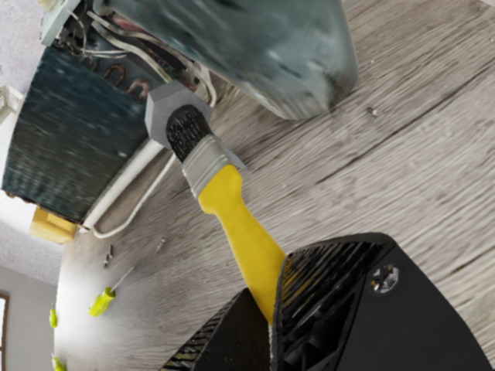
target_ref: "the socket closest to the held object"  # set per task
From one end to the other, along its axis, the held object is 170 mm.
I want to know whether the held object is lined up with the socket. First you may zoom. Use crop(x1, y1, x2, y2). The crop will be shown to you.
crop(70, 40, 270, 240)
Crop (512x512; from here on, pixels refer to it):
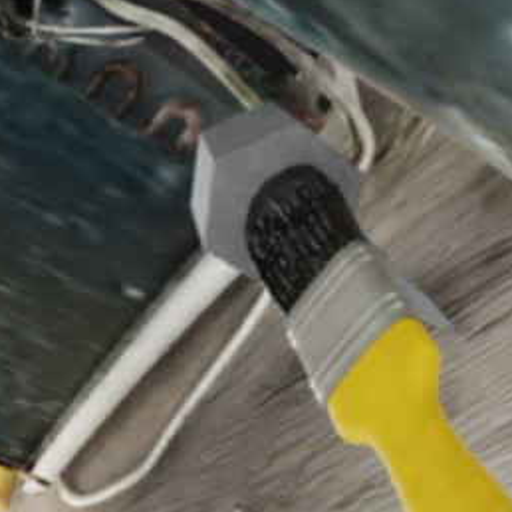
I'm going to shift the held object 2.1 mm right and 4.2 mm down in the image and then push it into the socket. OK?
No. Tilt the held object's rear end 11° up in the image, pivoting on its leading end. Then make that move, and slide it straight in.
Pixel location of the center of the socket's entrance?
(285,210)
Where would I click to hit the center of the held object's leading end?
(290,218)
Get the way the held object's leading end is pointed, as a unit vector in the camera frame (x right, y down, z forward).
[-0.46, -0.67, 0.59]
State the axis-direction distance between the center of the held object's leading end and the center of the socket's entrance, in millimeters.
17.8 mm
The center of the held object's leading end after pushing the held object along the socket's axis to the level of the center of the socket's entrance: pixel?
(276,198)
